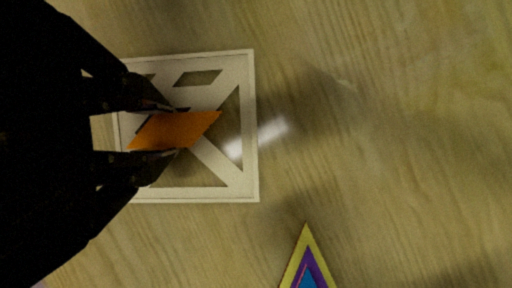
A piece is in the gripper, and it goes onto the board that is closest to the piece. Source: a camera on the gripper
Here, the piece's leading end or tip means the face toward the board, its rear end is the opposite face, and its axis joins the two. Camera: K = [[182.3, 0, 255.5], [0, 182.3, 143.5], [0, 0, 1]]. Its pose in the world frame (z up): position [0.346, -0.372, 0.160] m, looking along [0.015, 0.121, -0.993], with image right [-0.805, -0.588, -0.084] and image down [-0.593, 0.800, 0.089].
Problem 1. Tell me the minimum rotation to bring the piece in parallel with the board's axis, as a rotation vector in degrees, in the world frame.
[0, 1, 0]
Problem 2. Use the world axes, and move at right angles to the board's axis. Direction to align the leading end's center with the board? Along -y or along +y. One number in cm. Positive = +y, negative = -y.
-0.40
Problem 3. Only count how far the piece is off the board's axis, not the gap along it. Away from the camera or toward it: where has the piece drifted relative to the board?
Away from it
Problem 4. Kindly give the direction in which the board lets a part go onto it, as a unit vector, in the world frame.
[0.00, 0.00, -1.00]
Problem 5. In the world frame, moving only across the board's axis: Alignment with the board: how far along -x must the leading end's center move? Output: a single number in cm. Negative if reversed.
0.65
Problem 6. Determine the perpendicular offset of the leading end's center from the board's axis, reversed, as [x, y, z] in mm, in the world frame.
[-6.5, -4.0, 0.0]
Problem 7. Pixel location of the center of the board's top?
(183, 131)
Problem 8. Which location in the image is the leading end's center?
(173, 130)
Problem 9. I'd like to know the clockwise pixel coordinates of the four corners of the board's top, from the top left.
(112, 64), (248, 53), (254, 197), (126, 198)
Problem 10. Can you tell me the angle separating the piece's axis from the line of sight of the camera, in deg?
29 degrees
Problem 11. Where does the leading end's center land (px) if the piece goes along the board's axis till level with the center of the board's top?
(175, 130)
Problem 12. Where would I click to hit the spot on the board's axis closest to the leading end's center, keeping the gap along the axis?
(182, 131)
